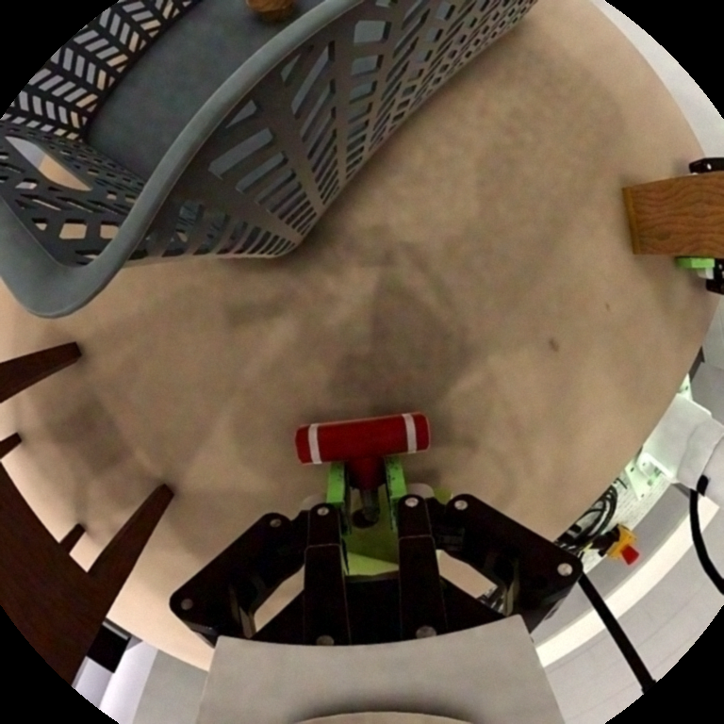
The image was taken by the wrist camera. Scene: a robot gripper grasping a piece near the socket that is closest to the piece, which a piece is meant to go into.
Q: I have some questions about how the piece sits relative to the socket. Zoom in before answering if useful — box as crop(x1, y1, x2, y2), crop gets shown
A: crop(330, 450, 440, 560)
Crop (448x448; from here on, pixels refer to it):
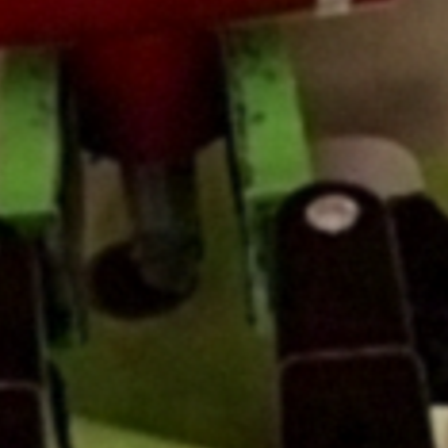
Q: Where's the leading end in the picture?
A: [171, 281]
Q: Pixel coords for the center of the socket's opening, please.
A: [138, 277]
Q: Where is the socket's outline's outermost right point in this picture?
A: [187, 271]
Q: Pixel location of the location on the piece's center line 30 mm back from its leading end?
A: [147, 83]
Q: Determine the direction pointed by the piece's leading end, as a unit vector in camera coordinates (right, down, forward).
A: [0.11, 0.99, 0.04]
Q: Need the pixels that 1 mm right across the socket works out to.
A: 7.3
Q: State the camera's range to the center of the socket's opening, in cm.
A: 17.5 cm
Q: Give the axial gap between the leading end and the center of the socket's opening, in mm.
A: 3.0 mm
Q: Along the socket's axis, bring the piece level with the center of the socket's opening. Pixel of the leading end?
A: [173, 296]
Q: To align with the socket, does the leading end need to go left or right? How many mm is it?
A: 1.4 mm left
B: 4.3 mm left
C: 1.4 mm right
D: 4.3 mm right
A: B
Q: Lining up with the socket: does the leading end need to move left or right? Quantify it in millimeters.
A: left, 4.3 mm
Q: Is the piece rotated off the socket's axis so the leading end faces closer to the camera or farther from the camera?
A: closer
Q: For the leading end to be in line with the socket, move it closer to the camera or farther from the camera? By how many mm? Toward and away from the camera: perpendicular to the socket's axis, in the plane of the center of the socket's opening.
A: farther, 4.6 mm
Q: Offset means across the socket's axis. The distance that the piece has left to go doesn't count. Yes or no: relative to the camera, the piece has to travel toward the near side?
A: No
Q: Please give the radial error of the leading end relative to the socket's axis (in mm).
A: 6.3 mm
